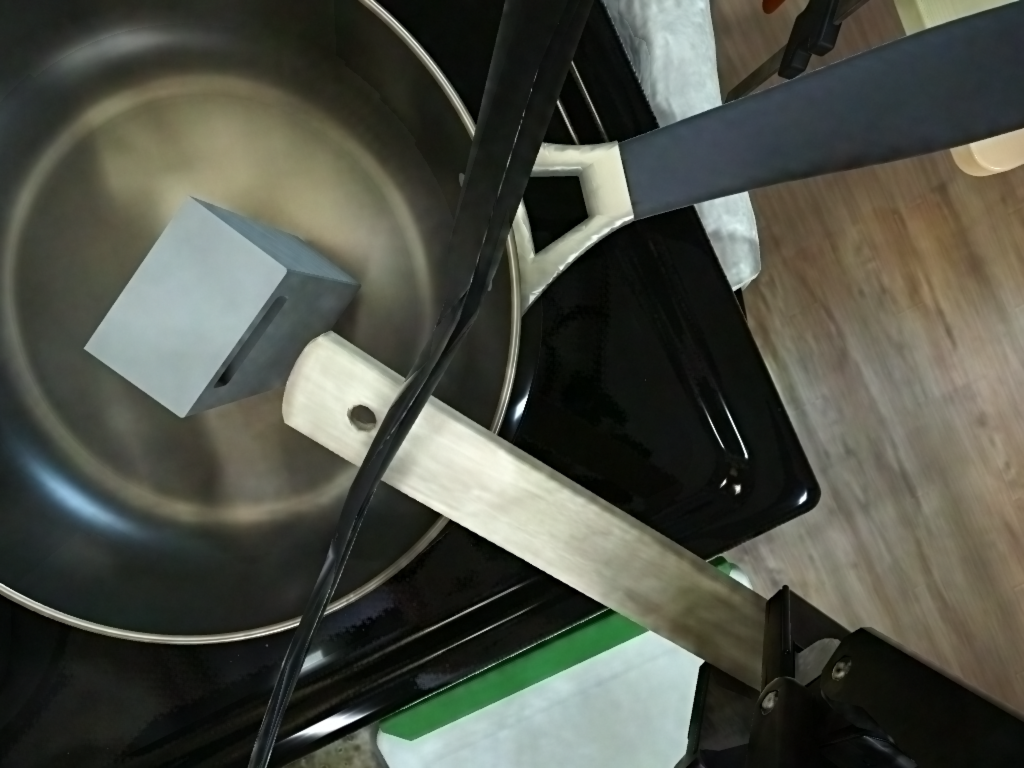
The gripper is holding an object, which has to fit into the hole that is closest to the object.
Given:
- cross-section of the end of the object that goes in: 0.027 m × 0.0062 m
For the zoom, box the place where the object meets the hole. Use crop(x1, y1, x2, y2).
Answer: crop(170, 90, 660, 580)
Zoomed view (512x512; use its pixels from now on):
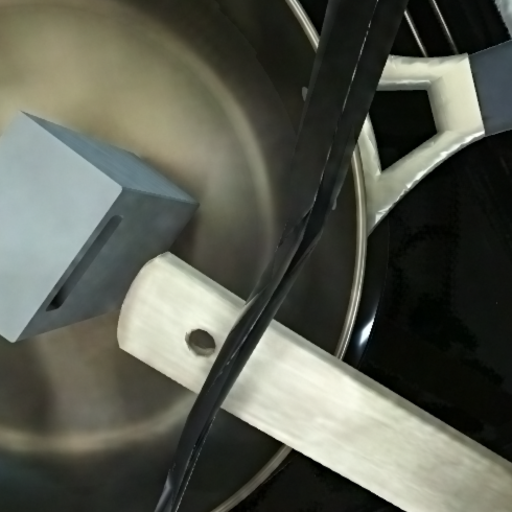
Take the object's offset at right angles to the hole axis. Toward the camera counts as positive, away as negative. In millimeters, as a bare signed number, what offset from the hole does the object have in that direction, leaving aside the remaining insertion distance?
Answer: 4
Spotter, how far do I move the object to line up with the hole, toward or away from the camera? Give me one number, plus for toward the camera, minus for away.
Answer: -4 mm
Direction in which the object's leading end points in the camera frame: [-0.86, -0.51, -0.01]
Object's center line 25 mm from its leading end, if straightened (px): [215, 354]
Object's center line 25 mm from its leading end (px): [221, 346]
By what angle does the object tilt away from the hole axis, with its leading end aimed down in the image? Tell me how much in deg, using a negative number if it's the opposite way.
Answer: 5.4
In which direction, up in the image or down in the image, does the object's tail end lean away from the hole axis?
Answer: Up
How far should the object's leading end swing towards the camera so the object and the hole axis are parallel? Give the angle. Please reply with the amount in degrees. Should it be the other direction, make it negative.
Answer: 4.5
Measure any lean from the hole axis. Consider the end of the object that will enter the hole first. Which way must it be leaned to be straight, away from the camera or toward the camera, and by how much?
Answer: Toward the camera, 4.5°
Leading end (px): [130, 292]
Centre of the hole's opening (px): [85, 263]
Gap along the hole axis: 14 mm
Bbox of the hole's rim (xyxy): [43, 214, 125, 312]
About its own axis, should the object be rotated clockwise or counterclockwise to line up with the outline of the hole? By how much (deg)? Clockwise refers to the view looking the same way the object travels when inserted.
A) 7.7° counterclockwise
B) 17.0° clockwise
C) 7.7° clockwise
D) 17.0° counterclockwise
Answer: B
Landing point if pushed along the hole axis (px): [82, 257]
